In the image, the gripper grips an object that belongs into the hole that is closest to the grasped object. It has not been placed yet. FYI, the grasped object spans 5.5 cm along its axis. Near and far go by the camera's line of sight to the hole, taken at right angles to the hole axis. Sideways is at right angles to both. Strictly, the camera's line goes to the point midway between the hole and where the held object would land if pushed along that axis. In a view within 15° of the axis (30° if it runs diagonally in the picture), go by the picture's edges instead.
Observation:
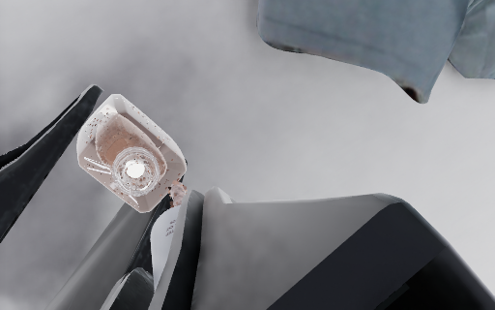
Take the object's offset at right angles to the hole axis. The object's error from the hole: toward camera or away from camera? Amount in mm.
Away from camera, 4.2 mm.
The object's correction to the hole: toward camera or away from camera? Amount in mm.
Toward camera, 4.2 mm.
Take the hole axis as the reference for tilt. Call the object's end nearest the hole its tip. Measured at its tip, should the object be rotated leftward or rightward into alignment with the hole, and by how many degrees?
Leftward, 7°
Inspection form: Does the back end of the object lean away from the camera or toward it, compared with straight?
The back end leans 4° away from the camera.
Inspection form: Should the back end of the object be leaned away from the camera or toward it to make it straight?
The back end should be leaned 4° toward the camera.
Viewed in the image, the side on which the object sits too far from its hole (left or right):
Right
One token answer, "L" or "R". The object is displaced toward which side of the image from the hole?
R
